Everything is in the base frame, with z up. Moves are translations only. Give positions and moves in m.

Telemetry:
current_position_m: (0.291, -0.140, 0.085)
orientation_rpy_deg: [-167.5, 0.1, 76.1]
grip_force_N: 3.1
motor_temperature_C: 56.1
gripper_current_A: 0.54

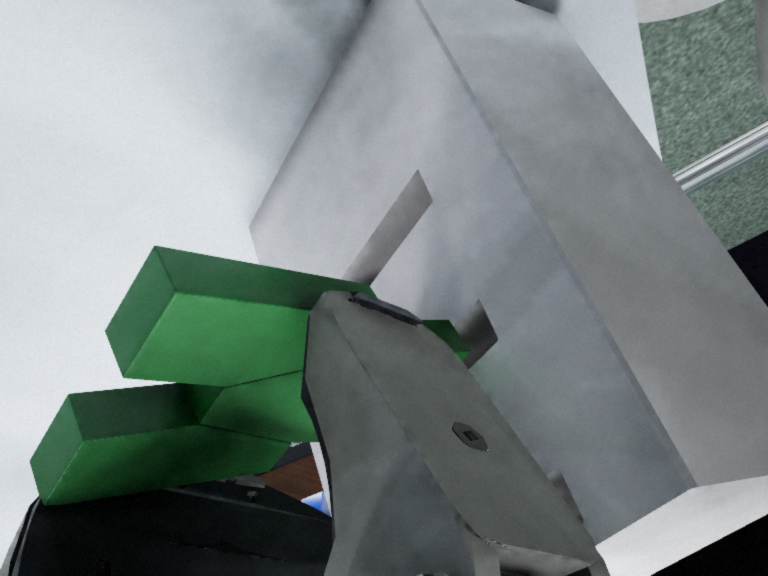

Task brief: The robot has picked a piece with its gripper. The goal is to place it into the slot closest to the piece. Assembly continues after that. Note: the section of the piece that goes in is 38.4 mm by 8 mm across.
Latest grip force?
3.1 N
